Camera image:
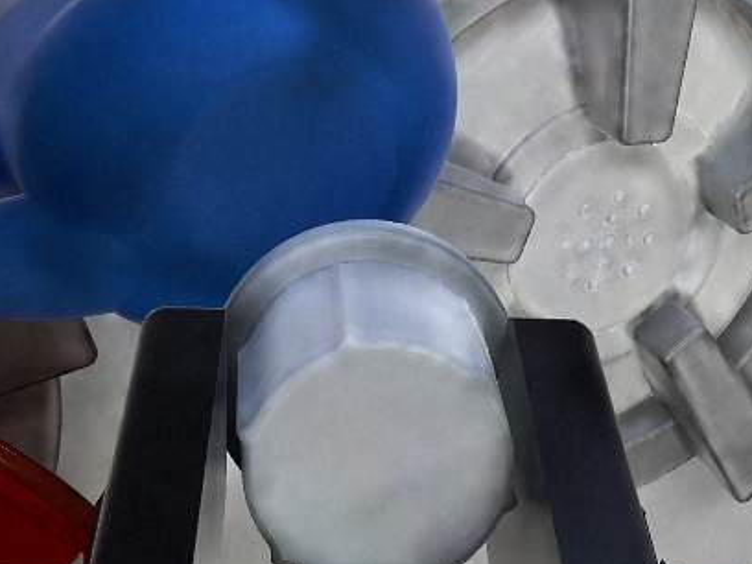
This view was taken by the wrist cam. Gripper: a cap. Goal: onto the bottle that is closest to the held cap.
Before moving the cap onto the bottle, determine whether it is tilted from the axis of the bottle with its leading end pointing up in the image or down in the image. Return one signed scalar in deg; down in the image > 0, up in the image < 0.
12
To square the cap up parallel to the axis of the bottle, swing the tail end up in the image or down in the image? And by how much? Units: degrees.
down, 12 degrees
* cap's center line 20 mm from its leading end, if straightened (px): [454, 491]
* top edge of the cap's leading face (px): [358, 217]
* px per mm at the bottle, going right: 9.8
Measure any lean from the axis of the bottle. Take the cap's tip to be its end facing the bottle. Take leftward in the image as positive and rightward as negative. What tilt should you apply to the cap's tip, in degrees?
16°
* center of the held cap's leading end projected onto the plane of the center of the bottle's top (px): [281, 252]
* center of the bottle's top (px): [287, 176]
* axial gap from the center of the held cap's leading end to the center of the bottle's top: 24.8 mm
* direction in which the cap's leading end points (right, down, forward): [-0.10, -0.22, 0.97]
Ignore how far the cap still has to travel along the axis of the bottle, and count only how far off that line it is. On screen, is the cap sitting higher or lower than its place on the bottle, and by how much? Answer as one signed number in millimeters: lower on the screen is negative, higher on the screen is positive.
-8.2 mm
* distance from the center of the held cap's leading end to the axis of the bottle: 8.2 mm
